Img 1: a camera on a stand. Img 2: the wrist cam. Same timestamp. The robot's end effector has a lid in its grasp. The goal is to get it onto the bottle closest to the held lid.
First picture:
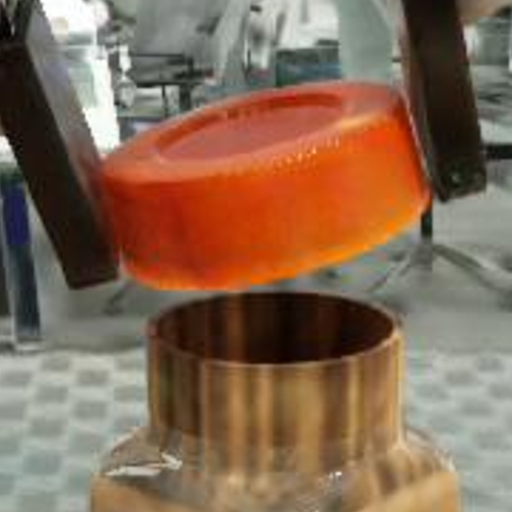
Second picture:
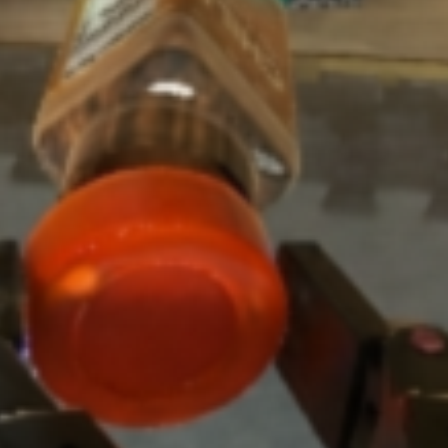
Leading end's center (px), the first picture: (277, 227)
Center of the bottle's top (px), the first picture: (276, 325)
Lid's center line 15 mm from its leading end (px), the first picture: (251, 127)
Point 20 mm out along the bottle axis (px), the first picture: (275, 189)
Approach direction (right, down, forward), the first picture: [-0.01, 0.97, 0.25]
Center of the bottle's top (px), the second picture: (154, 226)
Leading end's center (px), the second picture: (146, 277)
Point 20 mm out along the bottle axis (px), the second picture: (144, 297)
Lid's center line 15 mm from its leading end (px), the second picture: (159, 334)
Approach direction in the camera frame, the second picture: [0.23, -0.54, 0.81]
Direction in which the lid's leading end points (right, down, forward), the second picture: [0.00, -0.51, 0.86]
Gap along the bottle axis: 14 mm
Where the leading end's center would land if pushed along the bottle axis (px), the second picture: (153, 228)
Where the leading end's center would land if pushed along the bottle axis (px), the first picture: (277, 324)

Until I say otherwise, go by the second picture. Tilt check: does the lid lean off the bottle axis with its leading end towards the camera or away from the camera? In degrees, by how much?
Away, 3°

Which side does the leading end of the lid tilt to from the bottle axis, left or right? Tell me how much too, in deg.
Left, 13°

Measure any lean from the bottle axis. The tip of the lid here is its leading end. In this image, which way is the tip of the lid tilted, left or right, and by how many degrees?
Left, 13 degrees

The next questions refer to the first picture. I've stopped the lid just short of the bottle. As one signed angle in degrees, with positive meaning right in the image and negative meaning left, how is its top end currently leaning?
-13°

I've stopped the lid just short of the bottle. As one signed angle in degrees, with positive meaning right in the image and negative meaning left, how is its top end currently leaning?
-13°

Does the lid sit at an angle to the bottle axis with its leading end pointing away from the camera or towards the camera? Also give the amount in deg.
Away, 3°

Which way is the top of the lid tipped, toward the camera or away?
toward
